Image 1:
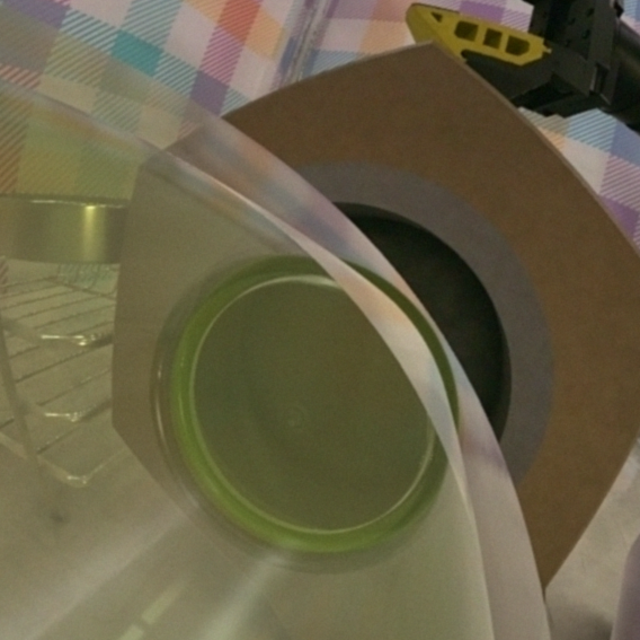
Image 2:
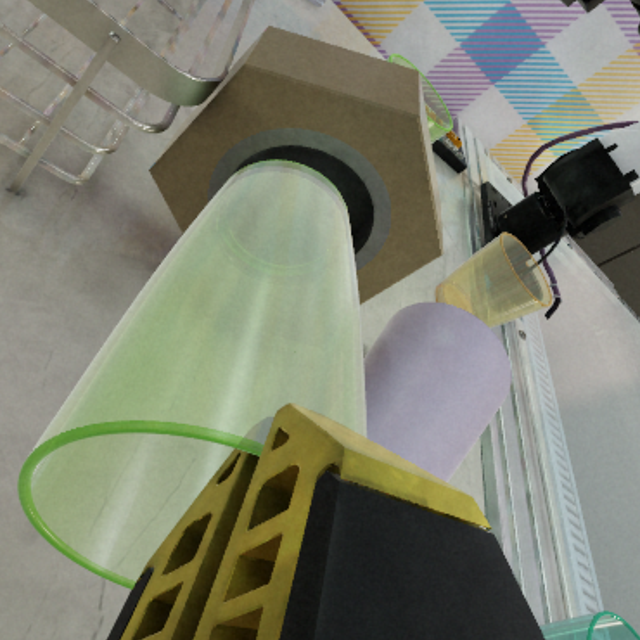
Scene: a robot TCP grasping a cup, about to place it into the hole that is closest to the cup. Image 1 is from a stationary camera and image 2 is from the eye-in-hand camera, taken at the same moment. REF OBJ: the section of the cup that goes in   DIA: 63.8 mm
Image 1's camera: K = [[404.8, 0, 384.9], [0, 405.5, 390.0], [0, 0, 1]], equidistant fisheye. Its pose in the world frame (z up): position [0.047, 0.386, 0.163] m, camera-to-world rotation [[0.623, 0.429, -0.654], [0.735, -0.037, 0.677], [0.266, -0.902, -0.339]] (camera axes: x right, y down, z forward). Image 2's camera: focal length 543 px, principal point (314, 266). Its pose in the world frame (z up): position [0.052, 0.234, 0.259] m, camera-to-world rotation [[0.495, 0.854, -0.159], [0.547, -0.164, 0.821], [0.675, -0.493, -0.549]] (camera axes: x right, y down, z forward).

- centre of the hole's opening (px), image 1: (327, 385)
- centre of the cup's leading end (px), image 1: (301, 412)
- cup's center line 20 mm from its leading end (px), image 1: (247, 450)
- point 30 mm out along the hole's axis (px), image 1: (244, 454)
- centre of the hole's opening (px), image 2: (298, 213)
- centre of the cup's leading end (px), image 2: (282, 219)
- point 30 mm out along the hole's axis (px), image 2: (286, 257)
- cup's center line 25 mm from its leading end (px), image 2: (273, 252)
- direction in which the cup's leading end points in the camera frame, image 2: [0.11, -0.61, 0.79]
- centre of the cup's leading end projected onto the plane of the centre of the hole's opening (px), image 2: (283, 216)
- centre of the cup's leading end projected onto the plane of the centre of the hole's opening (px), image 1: (305, 409)
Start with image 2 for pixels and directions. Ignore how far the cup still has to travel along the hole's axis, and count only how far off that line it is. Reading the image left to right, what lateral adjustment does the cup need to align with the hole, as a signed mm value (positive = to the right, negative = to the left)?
+5.8 mm
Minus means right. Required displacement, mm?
-5.8 mm
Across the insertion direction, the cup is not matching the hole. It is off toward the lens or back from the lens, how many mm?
Back from the lens, 3.9 mm.
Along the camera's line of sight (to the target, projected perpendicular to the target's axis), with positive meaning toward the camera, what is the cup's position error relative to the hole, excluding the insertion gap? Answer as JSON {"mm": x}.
{"mm": -3.9}
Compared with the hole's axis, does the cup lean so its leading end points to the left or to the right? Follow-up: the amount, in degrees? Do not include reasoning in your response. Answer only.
1° left
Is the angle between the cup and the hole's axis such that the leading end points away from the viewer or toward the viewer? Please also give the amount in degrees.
4° away
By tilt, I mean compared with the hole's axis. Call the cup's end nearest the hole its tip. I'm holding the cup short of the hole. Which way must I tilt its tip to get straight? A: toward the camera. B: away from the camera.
A
